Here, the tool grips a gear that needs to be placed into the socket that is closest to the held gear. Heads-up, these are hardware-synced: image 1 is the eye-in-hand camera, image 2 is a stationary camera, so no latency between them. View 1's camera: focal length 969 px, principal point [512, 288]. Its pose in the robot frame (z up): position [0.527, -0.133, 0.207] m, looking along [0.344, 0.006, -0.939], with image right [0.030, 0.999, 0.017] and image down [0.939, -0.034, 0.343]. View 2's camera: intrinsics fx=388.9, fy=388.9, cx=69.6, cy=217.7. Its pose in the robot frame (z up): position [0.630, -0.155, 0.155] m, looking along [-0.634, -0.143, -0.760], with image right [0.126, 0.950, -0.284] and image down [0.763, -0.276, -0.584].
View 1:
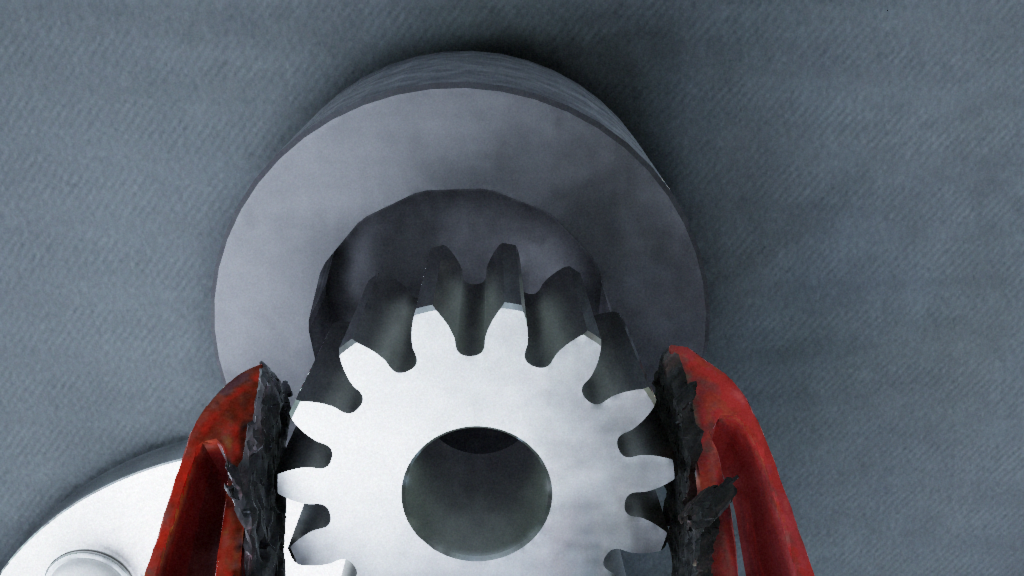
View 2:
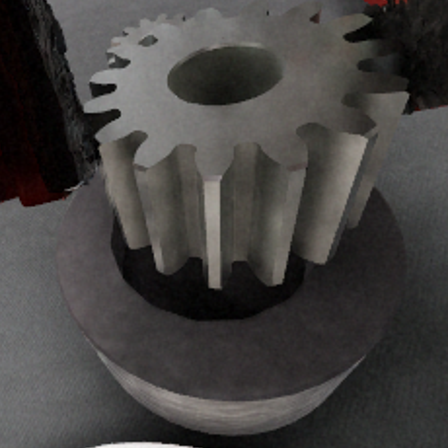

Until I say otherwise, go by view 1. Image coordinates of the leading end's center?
[479, 399]
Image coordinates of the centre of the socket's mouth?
[461, 335]
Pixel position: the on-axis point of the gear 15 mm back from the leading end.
[478, 451]
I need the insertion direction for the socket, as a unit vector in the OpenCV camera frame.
[-0.02, -0.34, 0.94]
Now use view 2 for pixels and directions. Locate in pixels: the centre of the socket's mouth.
[205, 228]
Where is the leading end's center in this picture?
[223, 191]
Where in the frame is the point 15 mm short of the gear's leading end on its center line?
[223, 128]
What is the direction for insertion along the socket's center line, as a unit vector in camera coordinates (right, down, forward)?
[0.28, 0.58, 0.76]
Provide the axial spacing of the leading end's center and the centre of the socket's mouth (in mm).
15.1
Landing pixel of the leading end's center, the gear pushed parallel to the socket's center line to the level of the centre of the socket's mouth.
[222, 235]
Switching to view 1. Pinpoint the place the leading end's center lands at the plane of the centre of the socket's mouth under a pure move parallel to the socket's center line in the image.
[481, 352]
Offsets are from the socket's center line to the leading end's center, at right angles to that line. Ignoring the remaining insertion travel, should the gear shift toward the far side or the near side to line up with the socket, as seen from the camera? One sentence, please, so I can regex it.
It should shift toward the near side.
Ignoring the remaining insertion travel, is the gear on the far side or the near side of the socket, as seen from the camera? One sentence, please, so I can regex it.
It is on the far side.
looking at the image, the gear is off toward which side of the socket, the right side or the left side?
the right side
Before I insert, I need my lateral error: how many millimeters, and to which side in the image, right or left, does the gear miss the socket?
3.0 mm, right
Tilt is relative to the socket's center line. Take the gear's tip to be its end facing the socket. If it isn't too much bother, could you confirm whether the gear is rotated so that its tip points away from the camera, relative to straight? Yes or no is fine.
Yes
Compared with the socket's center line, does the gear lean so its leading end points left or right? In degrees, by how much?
0.1 degrees right
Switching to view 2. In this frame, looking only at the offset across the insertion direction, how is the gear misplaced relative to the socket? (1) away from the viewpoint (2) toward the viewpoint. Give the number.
2
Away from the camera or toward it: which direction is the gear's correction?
Away from the camera.
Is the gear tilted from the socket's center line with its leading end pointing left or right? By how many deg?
0.9 degrees right
